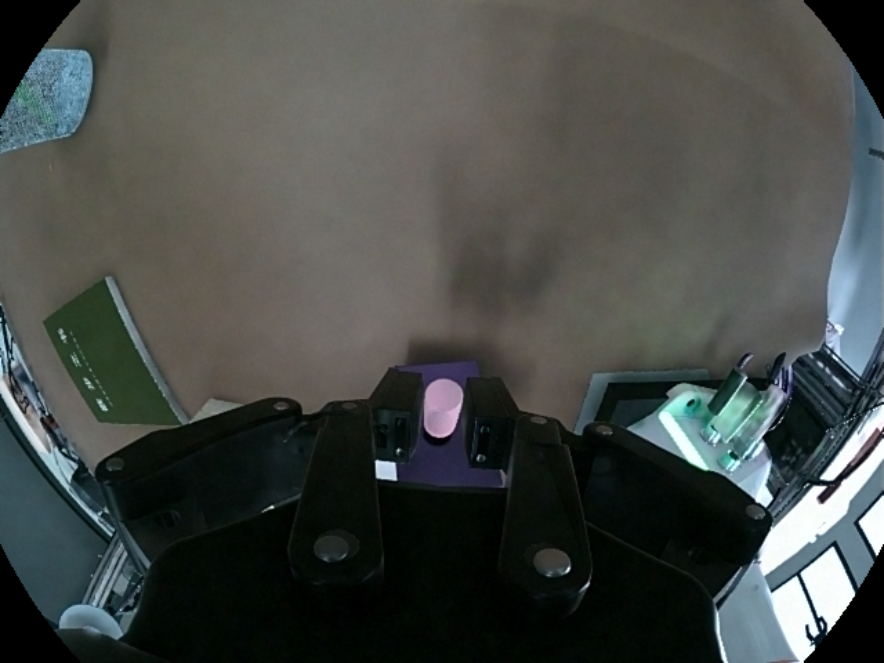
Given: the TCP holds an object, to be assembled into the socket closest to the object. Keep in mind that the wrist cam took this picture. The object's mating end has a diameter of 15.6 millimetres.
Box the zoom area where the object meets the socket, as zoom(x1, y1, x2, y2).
zoom(380, 360, 520, 500)
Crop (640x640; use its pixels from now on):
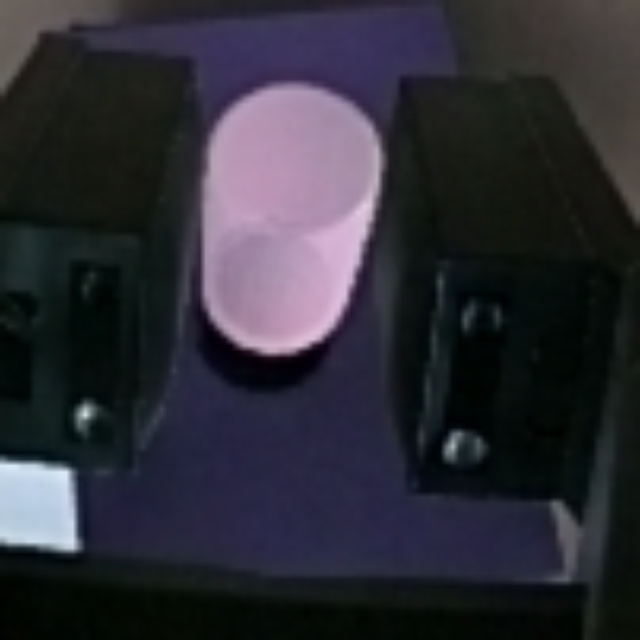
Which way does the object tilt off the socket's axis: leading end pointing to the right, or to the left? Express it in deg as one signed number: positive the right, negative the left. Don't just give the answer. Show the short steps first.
Leading end at (274, 284)
30 mm back along its center line: (293, 169)
If it were straight, that would be at (294, 165)
The difference has a component of 0.5 px to the left
At about 11.28 px/mm, that's 0.5 / 11.28 = 0.0 mm
Its back end leans asin(0.0 / 30) = 0° that way
Final answer: 0
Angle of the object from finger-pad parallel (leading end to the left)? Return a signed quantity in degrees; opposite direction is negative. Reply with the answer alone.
1
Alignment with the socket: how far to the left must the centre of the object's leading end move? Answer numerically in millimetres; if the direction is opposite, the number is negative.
0.5
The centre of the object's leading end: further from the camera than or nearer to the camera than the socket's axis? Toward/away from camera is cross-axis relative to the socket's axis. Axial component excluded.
nearer
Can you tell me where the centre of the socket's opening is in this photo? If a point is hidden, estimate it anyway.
(263, 326)
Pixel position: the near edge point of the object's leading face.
(263, 352)
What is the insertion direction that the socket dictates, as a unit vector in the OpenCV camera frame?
[-0.06, 0.59, 0.81]
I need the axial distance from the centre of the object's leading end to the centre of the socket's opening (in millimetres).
20.9
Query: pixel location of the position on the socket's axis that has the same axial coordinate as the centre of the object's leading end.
(273, 262)
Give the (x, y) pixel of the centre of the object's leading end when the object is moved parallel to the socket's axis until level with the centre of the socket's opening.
(264, 346)
